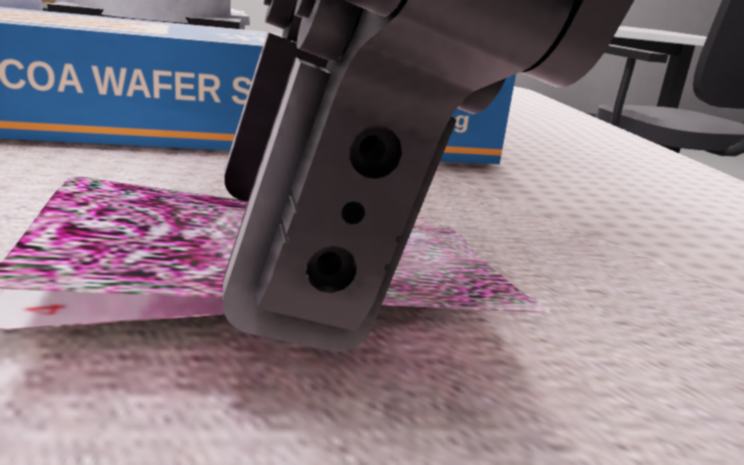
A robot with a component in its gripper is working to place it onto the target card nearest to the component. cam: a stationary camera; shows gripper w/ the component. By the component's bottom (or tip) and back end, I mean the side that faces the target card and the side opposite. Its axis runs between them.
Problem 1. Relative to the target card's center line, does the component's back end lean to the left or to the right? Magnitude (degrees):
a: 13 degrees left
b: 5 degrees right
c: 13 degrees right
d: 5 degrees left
b
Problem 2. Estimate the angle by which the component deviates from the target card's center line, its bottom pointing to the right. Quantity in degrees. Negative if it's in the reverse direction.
-5
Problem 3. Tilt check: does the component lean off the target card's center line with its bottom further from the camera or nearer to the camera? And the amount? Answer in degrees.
4 degrees nearer
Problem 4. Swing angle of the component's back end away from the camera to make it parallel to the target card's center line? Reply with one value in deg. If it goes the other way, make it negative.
-4
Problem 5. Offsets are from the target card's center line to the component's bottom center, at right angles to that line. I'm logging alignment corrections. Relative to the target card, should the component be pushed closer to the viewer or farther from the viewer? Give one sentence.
It should be pushed farther from the viewer.
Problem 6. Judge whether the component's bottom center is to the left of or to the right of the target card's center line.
Right
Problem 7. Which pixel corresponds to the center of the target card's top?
(236, 249)
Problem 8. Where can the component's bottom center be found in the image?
(281, 249)
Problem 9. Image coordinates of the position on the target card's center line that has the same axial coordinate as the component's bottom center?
(237, 214)
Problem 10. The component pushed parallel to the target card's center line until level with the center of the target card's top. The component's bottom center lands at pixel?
(279, 287)
